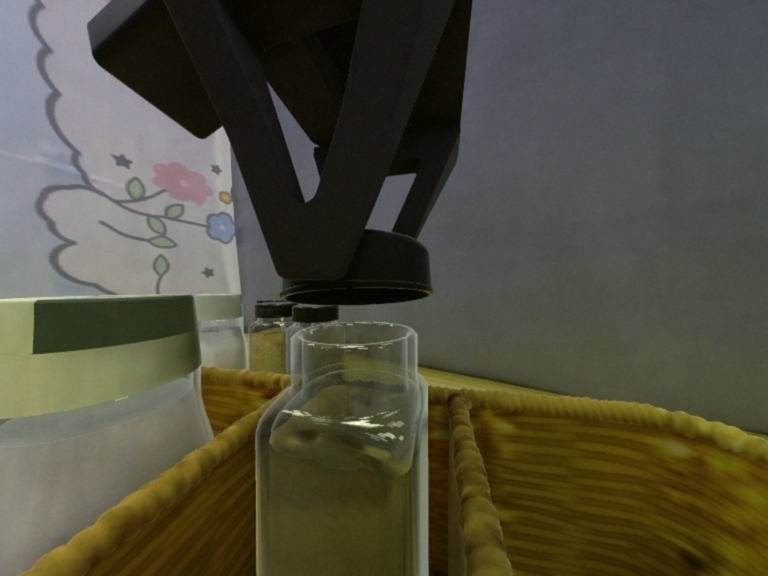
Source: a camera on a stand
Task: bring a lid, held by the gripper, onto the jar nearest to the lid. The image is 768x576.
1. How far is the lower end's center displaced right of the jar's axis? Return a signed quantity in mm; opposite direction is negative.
1.1
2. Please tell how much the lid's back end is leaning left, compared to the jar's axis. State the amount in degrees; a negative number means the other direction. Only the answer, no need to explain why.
1.0
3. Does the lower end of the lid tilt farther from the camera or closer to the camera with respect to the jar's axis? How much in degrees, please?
Closer, 9.6°
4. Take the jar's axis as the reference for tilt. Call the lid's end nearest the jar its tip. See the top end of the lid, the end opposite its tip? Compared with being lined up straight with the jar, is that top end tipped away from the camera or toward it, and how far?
Away from the camera, 9.6 degrees.
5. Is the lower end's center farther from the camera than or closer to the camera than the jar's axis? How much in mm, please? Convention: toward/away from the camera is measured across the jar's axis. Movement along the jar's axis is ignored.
Closer, 2.5 mm
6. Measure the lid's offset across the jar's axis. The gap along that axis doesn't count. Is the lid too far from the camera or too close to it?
Too close to the camera, by 2.5 mm.
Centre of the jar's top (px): (356, 330)
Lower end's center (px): (359, 299)
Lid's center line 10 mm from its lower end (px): (358, 266)
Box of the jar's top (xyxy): [290, 321, 417, 346]
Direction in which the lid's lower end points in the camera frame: [0.04, 0.99, -0.16]
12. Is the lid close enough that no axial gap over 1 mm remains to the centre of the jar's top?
No
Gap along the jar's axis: 9.9 mm
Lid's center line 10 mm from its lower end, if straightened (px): (359, 265)
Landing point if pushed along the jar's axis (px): (359, 332)
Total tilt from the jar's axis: 9.7°
